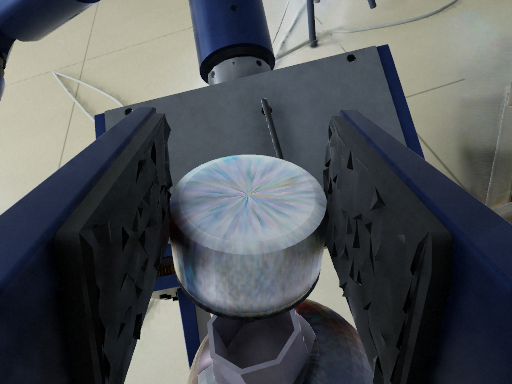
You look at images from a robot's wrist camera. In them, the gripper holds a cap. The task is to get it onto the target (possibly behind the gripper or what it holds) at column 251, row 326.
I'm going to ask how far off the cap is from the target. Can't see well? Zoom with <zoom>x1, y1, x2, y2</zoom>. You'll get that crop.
<zoom>160, 110, 420, 370</zoom>
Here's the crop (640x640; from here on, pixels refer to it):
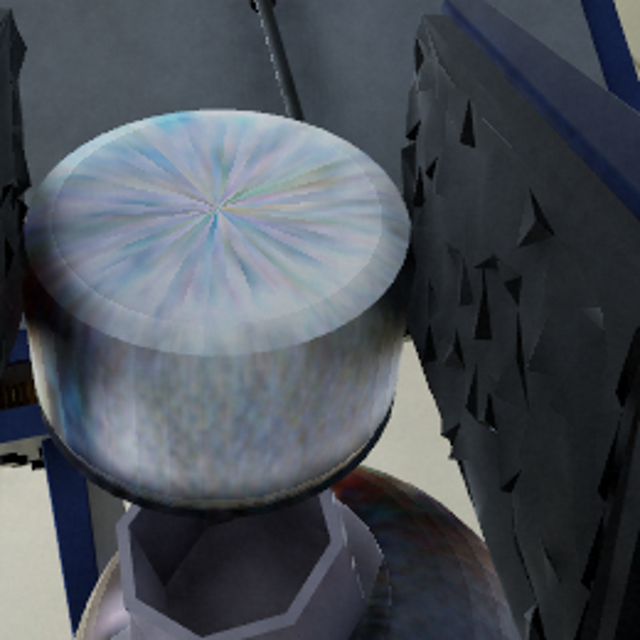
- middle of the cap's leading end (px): (216, 367)
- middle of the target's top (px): (225, 532)
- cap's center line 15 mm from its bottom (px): (215, 240)
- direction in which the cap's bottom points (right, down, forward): [0.00, 0.78, 0.62]
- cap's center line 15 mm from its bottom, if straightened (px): (172, 253)
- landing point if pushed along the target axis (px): (284, 540)
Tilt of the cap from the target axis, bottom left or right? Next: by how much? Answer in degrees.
left, 14.1°
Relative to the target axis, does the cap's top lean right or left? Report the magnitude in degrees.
right, 14.1°
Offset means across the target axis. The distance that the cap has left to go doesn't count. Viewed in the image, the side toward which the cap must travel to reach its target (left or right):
Left
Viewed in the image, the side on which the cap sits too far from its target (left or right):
Right
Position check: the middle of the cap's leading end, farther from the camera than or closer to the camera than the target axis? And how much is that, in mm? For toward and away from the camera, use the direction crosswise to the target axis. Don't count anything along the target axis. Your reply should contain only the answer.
closer, 4.0 mm
